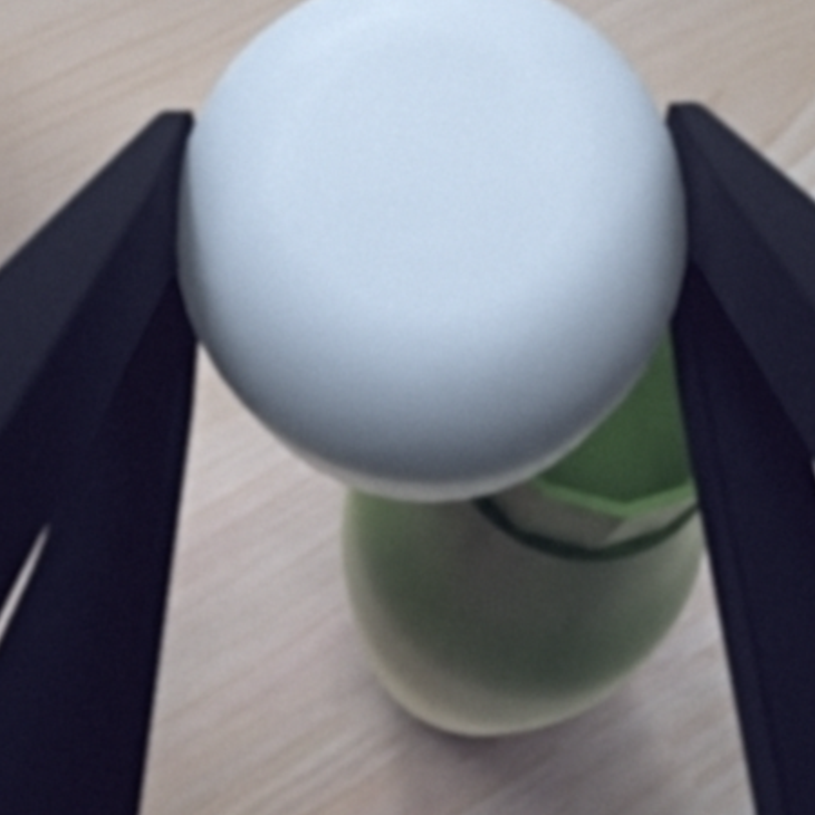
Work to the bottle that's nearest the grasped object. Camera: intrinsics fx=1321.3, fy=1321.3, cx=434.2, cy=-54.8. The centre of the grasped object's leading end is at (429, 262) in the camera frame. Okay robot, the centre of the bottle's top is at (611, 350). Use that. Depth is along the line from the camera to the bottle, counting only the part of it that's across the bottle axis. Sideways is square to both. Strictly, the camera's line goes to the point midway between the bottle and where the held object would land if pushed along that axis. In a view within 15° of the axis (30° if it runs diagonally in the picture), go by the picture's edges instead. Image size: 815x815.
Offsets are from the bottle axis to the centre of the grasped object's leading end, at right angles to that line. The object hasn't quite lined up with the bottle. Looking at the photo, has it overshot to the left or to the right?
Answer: It has overshot to the left.
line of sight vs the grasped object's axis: 13°
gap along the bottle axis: 34.8 mm
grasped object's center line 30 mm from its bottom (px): (436, 175)
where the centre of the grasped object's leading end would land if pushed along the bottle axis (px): (414, 357)

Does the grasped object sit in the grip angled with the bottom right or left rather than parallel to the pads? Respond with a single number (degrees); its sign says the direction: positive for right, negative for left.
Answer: -1
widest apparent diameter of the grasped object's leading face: 447 px
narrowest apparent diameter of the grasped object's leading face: 442 px
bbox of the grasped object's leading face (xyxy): [207, 56, 650, 500]
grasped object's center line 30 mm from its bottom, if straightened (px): (448, 136)
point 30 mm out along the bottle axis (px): (660, 270)

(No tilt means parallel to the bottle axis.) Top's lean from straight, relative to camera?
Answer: 6° toward the camera.

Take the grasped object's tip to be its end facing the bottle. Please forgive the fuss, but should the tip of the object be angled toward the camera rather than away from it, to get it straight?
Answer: Yes
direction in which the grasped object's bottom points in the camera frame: [-0.02, 0.44, 0.90]

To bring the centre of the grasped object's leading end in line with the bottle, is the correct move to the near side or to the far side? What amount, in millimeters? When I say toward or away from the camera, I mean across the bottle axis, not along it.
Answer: far side, 10.3 mm
